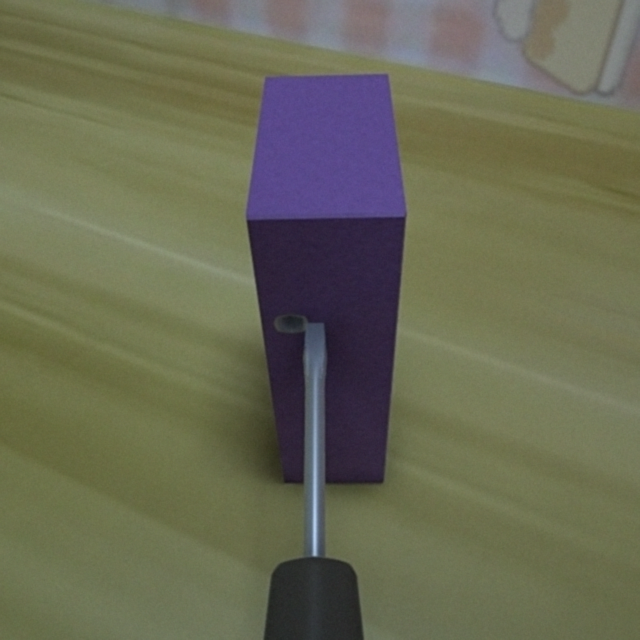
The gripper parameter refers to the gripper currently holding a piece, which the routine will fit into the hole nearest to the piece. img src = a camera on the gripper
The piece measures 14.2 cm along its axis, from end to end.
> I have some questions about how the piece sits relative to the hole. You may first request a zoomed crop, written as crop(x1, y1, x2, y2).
crop(190, 260, 410, 480)
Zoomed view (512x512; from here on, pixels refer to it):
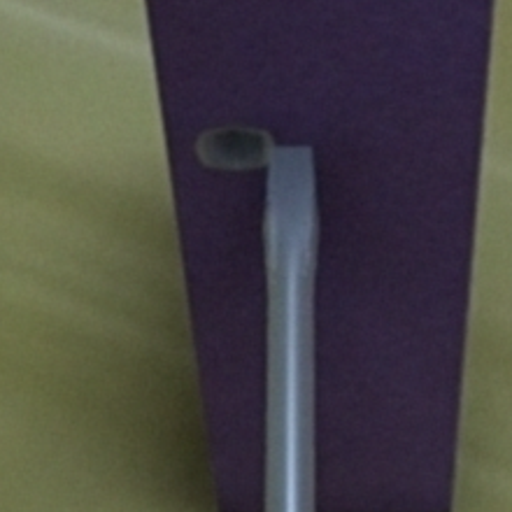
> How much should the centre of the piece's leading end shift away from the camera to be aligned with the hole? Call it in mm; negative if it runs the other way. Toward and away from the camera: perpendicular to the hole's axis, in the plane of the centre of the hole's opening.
3
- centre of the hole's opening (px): (235, 148)
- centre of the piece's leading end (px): (291, 149)
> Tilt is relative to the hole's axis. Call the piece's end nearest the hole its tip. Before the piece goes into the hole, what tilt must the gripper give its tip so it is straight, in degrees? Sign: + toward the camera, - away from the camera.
-6°
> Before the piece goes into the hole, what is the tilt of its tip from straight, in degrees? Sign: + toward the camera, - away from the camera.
+6°
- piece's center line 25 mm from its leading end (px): (290, 424)
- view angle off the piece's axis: 53°
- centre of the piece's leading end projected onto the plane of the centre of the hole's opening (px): (291, 128)
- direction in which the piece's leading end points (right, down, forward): [0.00, -0.80, 0.60]
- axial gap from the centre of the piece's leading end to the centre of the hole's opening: 2 mm
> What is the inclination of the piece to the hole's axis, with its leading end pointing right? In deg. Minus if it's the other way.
-1
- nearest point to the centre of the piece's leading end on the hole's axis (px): (234, 169)
